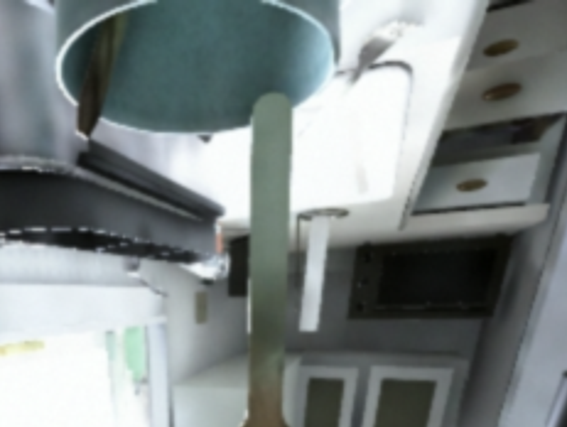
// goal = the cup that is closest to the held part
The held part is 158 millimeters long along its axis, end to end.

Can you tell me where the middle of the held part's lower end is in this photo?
[272, 94]
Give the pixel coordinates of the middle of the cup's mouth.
[196, 85]
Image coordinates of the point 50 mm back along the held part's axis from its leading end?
[268, 257]
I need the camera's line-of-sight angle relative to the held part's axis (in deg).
64°
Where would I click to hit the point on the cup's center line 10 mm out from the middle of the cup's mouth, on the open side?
[196, 123]
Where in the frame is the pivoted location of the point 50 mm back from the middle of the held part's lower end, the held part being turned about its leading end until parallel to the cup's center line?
[264, 260]
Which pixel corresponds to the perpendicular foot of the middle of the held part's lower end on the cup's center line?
[196, 91]
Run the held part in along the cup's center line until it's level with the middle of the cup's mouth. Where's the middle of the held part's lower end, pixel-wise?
[272, 87]
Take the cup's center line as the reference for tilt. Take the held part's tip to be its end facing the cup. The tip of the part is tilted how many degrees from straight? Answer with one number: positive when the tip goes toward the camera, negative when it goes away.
-7°
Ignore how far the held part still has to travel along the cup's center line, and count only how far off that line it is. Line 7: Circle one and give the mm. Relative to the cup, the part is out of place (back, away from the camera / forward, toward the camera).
Back, away from the camera, 6.3 mm
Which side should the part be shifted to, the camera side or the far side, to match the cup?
The camera side, 6.3 mm.
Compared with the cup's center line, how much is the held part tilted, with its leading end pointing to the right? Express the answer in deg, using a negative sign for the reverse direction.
-1
